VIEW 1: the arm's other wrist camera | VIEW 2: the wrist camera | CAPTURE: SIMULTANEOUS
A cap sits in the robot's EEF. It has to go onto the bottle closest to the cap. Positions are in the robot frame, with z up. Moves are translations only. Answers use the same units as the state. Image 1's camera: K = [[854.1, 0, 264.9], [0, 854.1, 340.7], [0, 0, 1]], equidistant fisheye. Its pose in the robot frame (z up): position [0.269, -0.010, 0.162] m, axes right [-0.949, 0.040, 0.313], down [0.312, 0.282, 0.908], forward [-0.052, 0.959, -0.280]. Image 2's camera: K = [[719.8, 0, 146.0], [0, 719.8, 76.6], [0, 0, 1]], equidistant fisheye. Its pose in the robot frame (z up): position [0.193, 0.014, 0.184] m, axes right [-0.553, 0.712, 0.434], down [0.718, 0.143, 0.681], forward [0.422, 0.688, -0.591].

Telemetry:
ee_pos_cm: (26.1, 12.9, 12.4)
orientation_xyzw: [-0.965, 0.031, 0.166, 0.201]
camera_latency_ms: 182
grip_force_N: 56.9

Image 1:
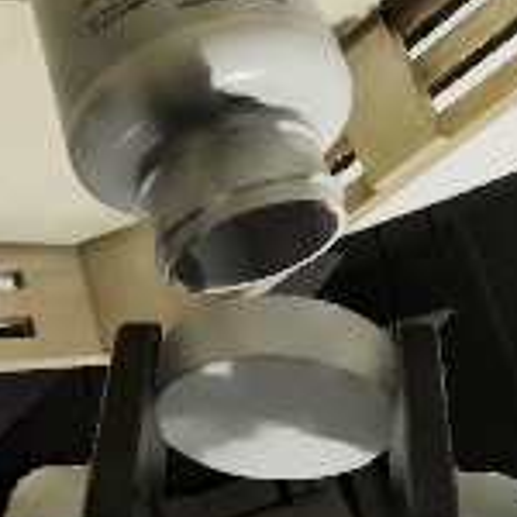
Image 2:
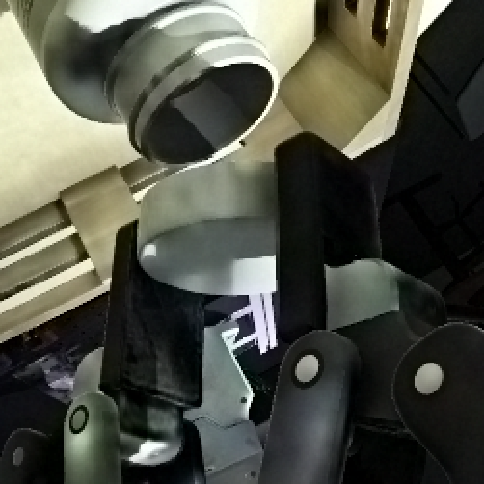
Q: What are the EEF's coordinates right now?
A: (26.1, 12.9, 12.4)
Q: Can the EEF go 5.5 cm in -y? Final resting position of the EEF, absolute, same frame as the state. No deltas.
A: (26.1, 7.4, 12.4)
